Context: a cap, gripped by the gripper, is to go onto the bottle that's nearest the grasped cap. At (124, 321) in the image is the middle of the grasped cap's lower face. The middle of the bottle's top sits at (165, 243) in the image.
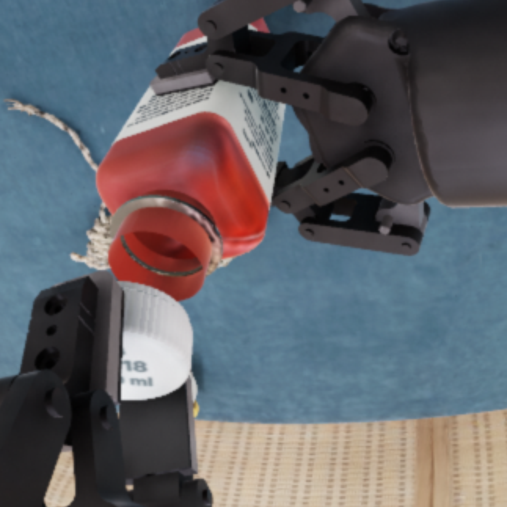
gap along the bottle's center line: 43 mm

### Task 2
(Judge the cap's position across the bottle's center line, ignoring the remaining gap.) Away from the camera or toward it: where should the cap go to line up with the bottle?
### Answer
Away from it

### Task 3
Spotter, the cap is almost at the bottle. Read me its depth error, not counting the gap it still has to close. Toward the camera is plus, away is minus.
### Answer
+7 mm
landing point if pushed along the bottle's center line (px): (162, 229)
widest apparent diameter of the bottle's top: 117 px
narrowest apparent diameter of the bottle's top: 80 px

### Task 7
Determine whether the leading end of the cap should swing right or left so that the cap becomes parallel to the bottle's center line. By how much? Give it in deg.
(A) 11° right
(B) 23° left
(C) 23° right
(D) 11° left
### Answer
A
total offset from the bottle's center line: 7 mm
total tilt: 11°
